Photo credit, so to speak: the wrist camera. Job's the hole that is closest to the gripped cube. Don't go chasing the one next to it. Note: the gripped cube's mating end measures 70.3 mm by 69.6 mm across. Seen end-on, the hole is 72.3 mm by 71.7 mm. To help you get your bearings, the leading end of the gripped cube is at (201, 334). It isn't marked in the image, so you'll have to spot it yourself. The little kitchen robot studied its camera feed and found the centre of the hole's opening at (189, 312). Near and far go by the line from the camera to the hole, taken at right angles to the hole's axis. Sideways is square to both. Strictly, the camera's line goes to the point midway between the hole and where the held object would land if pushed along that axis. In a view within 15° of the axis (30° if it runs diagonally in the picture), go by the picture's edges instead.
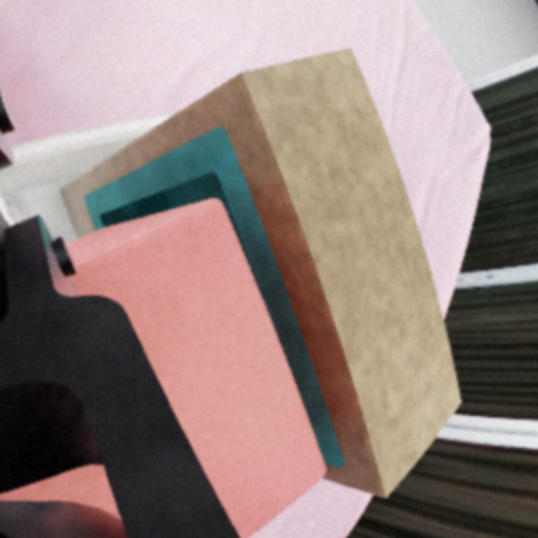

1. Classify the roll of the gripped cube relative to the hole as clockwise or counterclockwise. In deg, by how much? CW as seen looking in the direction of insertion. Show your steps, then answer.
Across its leading end, its midline runs from (150, 214) to (246, 435)
Matched to the hole, that would run from (150, 214) to (246, 435)
So it's rolled about 0°
Answer: 0 degrees

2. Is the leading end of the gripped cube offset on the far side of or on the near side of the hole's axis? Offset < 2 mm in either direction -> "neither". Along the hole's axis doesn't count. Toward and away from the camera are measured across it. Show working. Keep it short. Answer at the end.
Leading end at (201, 334), hole at (189, 312)
Gap along the axis ≈ 5.5 mm
Pushed straight in, it lands at (217, 324)
Its miss has a component of 18.4 px to the near side
Scale that way ≈ 1.68 px/mm
Offset = 18.4 / 1.68 = 11.0 mm
Answer: Near side

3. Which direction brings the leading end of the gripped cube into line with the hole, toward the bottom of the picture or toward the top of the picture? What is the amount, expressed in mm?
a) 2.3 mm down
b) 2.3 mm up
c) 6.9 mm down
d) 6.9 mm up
d

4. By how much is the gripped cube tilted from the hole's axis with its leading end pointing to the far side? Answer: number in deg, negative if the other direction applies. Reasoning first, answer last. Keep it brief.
Leading end at (201, 334)
10 mm back along its center line: (170, 352)
If it were straight, that would be at (171, 351)
The difference has a component of 1.1 px to the far side
At about 1.52 px/mm, that's 1.1 / 1.52 = 0.7 mm
Its tail end leans asin(0.7 / 10) = 4° that way, so its leading end points to the near side
Answer: -4
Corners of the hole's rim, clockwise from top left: (98, 214), (215, 170), (314, 438), (172, 393)
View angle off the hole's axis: 63 degrees
